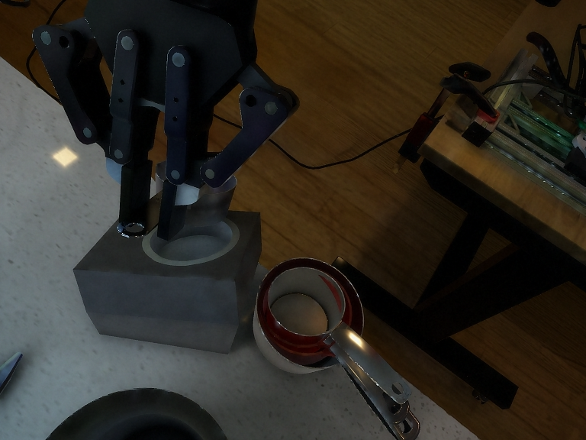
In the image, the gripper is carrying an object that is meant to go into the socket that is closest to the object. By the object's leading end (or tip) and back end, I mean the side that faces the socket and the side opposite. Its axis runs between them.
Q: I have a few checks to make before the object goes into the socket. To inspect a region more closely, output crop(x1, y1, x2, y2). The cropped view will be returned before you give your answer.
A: crop(110, 140, 270, 300)
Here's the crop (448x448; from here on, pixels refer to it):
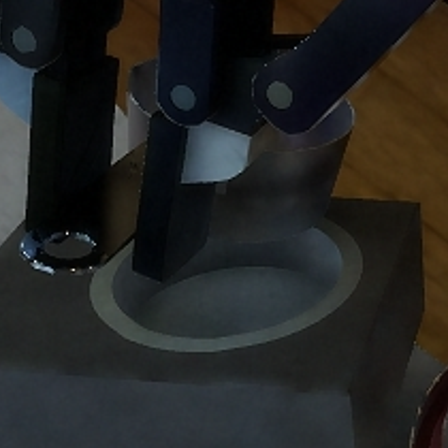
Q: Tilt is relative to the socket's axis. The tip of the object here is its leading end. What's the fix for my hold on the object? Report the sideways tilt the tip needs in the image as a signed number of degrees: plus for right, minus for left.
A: 14°
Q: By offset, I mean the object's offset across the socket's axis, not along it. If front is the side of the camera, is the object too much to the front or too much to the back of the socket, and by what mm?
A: Too much to the back, 26.0 mm.
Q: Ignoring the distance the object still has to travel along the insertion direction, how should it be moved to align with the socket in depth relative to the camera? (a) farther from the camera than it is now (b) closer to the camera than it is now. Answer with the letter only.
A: b
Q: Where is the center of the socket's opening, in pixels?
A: (228, 271)
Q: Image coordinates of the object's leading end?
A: (229, 192)
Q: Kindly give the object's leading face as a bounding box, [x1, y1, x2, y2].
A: [127, 145, 327, 245]
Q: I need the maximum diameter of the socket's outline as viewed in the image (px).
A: 232 px
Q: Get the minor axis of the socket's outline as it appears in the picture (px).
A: 120 px
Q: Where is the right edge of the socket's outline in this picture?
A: (341, 256)
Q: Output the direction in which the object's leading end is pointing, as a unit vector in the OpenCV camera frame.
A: [-0.24, 0.85, 0.47]
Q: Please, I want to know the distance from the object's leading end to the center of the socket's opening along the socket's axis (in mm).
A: 7.9 mm
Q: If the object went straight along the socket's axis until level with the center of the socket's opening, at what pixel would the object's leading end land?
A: (233, 218)
